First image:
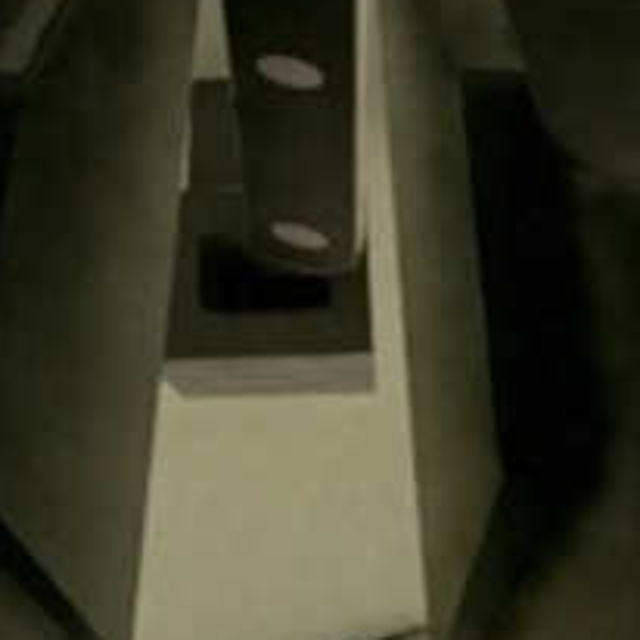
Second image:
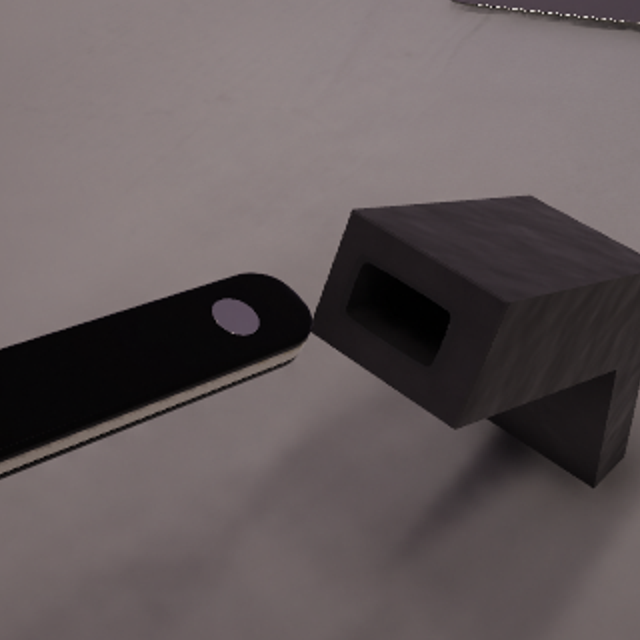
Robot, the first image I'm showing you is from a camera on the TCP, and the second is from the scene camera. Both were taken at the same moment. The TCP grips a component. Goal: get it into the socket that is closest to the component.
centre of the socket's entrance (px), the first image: (263, 271)
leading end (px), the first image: (307, 247)
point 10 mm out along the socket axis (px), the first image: (259, 259)
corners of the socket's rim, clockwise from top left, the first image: (197, 234), (328, 229), (331, 308), (198, 312)
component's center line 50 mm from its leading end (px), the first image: (299, 79)
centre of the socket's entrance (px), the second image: (396, 313)
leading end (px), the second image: (295, 308)
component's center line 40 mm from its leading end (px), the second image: (47, 395)
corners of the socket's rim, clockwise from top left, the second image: (364, 258), (453, 313), (430, 371), (343, 314)
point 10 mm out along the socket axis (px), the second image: (355, 322)
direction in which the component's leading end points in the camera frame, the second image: [0.67, -0.24, 0.71]
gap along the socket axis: 0.0161 m
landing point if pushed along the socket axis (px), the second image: (364, 295)
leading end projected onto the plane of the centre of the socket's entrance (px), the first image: (311, 266)
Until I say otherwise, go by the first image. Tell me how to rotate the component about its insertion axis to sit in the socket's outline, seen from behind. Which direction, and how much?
Counterclockwise, 15 degrees
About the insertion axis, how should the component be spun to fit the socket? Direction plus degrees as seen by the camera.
CCW 15°
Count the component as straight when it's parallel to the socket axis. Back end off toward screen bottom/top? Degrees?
Toward screen top, 10°
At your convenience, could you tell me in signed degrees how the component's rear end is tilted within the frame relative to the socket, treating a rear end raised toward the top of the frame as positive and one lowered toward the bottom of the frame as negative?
+10°
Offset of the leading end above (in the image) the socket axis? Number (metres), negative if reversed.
+0.0005
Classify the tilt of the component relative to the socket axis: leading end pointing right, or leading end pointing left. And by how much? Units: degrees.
left, 1°
